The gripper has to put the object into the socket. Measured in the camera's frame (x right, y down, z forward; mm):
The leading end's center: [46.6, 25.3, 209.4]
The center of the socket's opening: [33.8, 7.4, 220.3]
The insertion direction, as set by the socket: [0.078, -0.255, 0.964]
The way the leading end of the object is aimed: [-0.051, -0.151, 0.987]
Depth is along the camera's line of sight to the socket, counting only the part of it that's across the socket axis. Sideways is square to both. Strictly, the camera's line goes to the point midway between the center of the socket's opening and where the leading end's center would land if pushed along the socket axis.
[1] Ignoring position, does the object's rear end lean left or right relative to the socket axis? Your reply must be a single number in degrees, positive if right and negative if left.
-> 9

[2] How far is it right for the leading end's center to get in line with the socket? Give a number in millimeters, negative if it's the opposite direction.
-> -8.5

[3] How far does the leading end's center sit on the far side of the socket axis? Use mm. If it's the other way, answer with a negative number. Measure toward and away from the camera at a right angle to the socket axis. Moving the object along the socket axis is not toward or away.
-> 18.2

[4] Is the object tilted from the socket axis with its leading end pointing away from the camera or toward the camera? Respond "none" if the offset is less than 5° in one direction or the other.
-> none
